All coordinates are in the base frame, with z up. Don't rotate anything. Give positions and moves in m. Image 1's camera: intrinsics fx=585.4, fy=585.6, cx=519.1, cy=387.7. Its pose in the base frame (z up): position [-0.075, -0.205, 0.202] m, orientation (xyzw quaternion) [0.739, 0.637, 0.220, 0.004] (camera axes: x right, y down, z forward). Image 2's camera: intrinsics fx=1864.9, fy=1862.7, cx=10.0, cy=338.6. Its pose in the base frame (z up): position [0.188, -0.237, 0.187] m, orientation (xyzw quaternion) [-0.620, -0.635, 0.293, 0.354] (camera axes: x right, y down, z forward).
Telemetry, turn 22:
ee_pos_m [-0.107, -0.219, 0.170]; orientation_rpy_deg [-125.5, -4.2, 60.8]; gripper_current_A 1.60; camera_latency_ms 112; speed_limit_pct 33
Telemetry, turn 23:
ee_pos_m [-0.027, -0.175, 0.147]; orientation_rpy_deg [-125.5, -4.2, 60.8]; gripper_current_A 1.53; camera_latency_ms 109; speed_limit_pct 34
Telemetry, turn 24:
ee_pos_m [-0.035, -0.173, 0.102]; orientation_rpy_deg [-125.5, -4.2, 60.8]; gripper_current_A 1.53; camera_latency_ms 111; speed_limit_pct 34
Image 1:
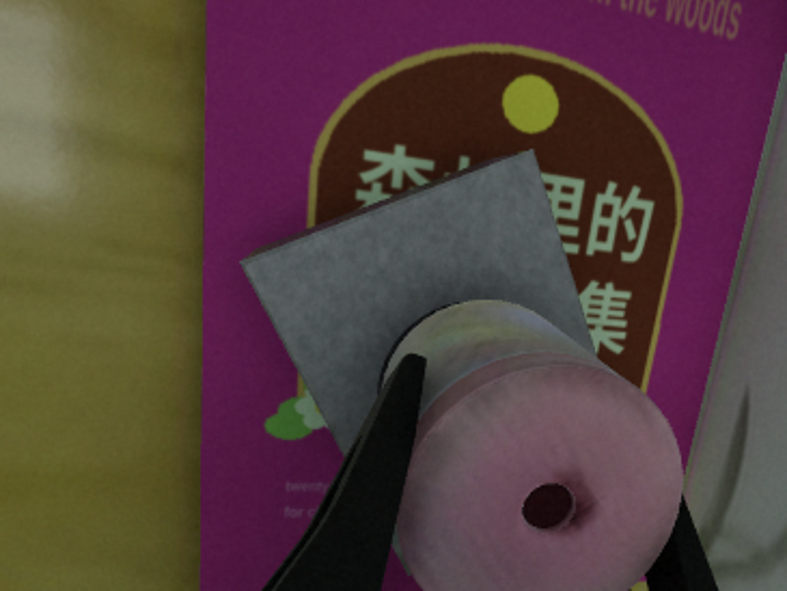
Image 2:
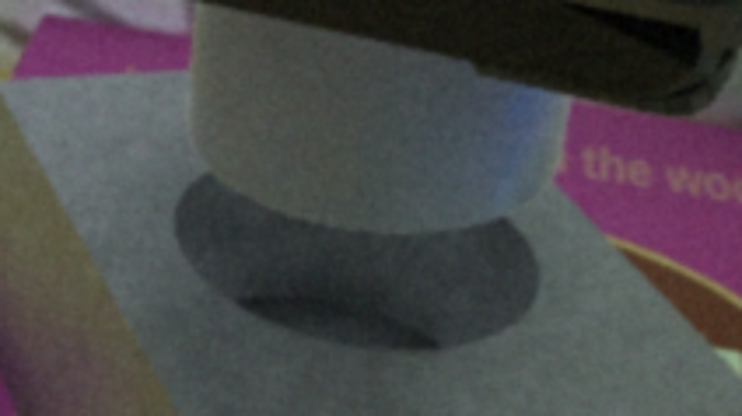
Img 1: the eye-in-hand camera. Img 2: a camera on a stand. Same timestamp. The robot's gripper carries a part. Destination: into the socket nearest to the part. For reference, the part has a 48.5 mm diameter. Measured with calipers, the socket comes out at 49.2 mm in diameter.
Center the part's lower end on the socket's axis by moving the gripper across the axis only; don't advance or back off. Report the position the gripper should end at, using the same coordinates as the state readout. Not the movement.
[-0.032, -0.173, 0.102]
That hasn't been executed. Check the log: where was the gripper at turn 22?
[-0.107, -0.219, 0.170]
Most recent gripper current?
1.53 A
